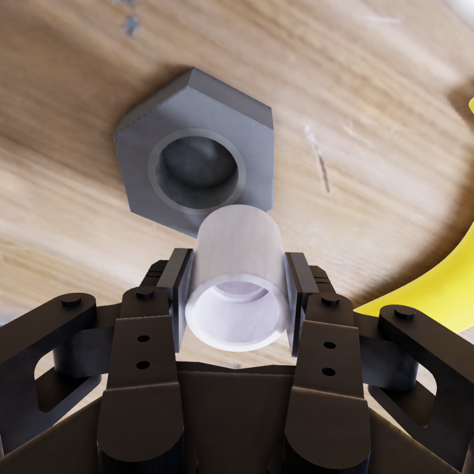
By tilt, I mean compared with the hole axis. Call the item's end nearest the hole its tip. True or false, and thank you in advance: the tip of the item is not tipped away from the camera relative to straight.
False
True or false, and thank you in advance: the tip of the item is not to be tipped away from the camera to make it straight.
True
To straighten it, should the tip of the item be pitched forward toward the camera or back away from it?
The tip should be pitched forward toward the camera.
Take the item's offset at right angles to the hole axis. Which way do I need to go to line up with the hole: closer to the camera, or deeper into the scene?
Closer to the camera.
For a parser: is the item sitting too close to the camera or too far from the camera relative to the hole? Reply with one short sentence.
It is too far from the camera.
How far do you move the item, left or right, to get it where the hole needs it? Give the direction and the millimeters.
20 mm left
